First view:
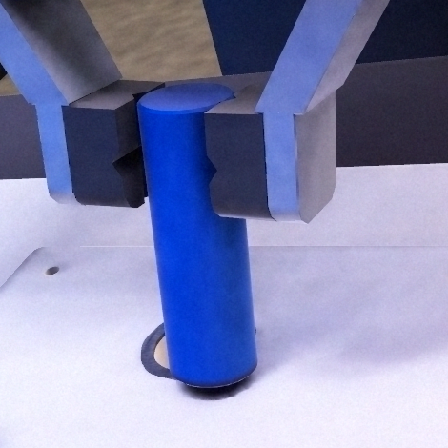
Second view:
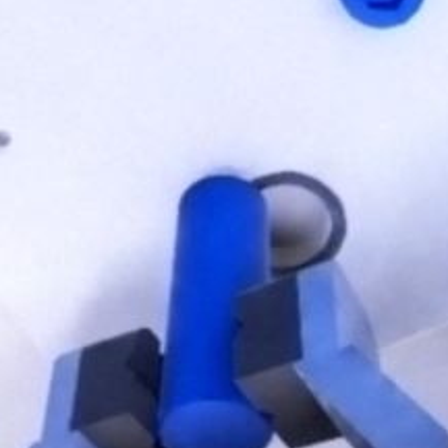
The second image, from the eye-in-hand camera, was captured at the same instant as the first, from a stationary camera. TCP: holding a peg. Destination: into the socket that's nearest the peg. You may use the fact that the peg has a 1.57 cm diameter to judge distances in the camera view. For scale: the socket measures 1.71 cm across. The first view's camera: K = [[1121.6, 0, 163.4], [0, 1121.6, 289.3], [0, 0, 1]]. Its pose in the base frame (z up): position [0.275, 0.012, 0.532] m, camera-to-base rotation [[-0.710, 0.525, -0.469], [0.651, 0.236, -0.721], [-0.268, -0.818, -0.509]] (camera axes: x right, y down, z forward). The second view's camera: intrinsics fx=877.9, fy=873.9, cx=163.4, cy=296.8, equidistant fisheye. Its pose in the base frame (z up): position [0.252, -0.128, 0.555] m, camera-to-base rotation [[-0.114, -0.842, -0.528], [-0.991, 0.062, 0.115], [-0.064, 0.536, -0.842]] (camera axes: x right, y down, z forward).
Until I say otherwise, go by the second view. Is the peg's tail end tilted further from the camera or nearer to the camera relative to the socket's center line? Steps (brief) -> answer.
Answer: If it were straight, the peg would be seen about 27° from end-on
It's seen about 38° from end-on
Its tail end leans 38 - 27 = 11° further from the camera, so its leading end points nearer to the camera
So: Further
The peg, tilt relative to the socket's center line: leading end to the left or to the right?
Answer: Right
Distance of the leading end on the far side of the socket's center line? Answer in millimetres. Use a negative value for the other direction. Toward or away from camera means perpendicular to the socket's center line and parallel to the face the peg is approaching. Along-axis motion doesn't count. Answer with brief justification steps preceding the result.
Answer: The second view: leading end at (223, 209), socket at (284, 227)
The first view: leading end at (213, 366), socket at (197, 341)
Let g be the gap along the axis, d the offset away from the second view's camera, and s the offset to the right in the second view
s ≈ -10.6 mm
In the second view it looks -4.4 mm out along the axis: 0.47 g + 0.88 d + 0.06 s = -4.4
In the first view it looks -5.0 mm out along the axis: 0.83 g + 0.3 d + 0.46 s = -5.0
Solving: g = 1.7 mm, d = -5.2 mm
So: -5.2
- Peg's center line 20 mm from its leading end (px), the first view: (203, 263)
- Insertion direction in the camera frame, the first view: [0.27, 0.82, 0.51]
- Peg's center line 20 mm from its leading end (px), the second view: (220, 287)
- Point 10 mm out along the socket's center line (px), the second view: (287, 255)
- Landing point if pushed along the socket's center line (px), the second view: (223, 205)
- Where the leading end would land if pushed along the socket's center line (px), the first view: (216, 374)
